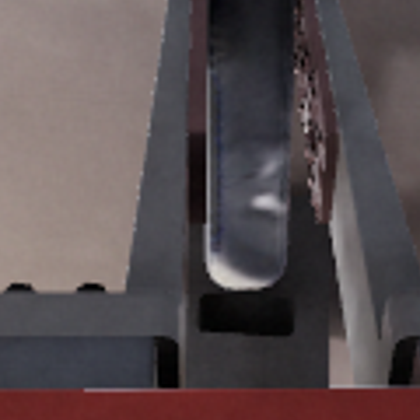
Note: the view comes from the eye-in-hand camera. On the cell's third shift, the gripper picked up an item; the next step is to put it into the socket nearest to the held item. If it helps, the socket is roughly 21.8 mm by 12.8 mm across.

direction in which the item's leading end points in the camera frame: [0.00, 0.91, 0.41]

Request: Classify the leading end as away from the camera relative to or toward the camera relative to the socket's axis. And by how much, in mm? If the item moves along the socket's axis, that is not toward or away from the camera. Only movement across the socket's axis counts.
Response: away, 8 mm
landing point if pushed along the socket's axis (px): (245, 289)
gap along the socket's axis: 3 mm
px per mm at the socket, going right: 4.5
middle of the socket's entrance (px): (245, 314)
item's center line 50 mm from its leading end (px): (248, 85)

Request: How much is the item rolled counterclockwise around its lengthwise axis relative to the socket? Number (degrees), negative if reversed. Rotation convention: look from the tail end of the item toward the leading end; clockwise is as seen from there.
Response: 8

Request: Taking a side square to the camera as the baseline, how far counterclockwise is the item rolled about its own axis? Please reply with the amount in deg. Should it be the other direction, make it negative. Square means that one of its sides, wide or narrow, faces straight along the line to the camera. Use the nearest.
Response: 4
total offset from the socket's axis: 8 mm
